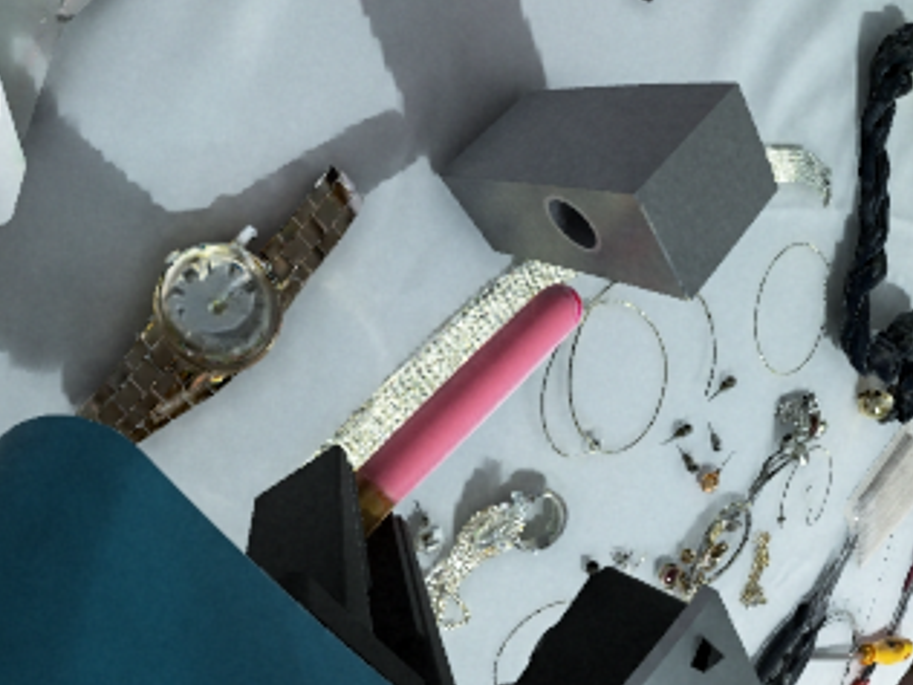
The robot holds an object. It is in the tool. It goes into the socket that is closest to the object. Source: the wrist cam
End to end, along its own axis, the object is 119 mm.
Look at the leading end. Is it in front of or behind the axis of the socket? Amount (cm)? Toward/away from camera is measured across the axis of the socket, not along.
Behind, 1.28 cm

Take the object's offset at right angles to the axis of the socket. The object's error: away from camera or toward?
Away from the camera.

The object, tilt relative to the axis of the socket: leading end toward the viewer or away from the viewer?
Away

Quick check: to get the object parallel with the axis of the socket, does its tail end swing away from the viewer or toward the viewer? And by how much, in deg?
Away, 7.4°

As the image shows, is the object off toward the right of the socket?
Yes

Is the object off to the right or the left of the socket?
It's off to the right.

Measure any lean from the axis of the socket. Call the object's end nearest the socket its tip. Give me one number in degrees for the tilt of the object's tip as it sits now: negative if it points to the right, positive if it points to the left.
-3.3°

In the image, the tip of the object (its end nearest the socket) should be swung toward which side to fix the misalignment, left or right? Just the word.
left
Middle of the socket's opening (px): (572, 224)
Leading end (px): (574, 293)
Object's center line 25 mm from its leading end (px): (509, 356)
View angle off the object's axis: 61.0°
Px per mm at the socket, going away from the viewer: 1.8
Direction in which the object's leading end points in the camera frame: [0.68, -0.68, 0.28]
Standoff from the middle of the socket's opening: 0.80 cm
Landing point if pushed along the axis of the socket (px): (593, 271)
